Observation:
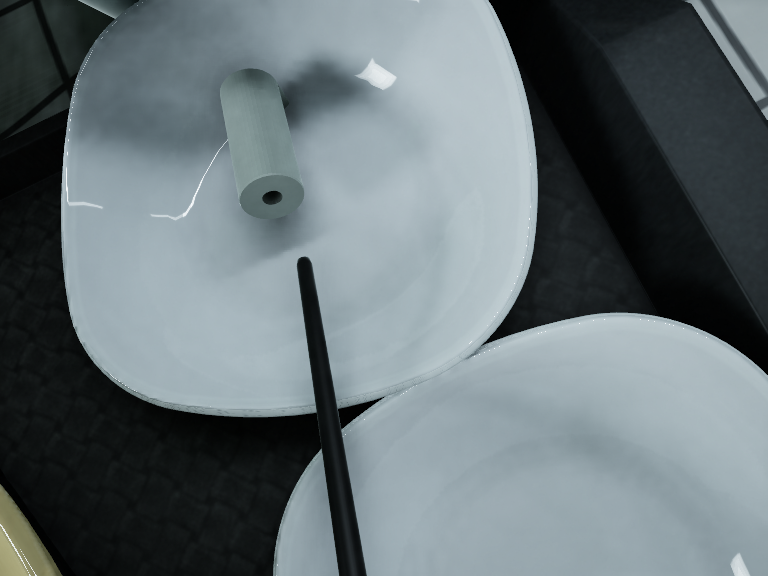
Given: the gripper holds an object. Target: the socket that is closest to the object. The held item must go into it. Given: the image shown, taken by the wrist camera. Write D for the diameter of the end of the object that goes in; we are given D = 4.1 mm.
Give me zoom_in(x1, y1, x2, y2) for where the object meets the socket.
zoom_in(190, 170, 400, 380)
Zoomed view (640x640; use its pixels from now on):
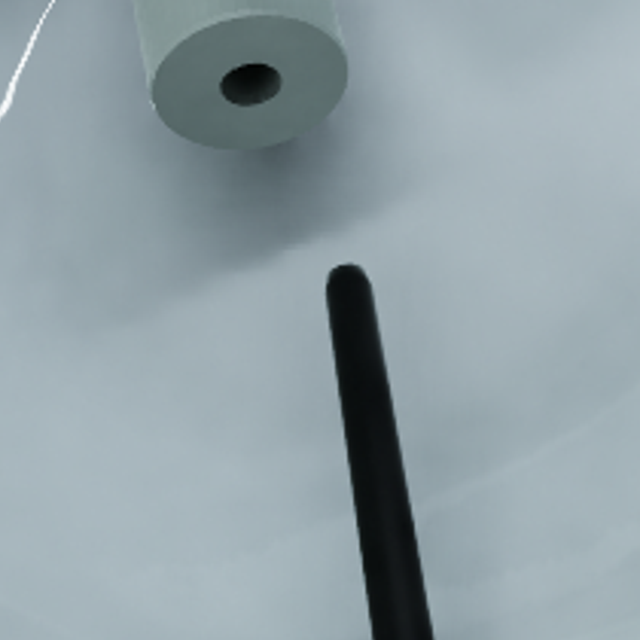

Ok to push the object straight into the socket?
Not yet. Swing the object's back end 3° right and 3° towards the camera, pivoting on its leading end. Move the object 4.2 mm left. Then guide it straight in.

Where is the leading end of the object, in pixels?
(345, 269)

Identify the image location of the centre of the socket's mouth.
(251, 84)

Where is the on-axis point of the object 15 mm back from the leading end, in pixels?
(371, 435)

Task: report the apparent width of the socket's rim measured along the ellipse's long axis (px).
63

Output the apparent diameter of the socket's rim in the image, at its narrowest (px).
42

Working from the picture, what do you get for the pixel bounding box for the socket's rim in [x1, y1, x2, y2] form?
[220, 63, 282, 106]

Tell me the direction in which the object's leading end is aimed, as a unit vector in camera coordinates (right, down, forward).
[-0.19, -0.85, 0.50]

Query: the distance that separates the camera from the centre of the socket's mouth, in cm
18.2 cm

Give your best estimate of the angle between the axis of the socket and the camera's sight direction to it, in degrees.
48

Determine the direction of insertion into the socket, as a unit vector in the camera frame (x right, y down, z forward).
[-0.24, -0.81, 0.53]

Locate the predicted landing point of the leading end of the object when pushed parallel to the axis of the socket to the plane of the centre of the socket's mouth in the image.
(300, 74)

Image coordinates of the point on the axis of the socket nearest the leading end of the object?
(293, 281)

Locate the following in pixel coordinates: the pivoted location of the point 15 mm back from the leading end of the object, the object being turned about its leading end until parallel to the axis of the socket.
(382, 427)
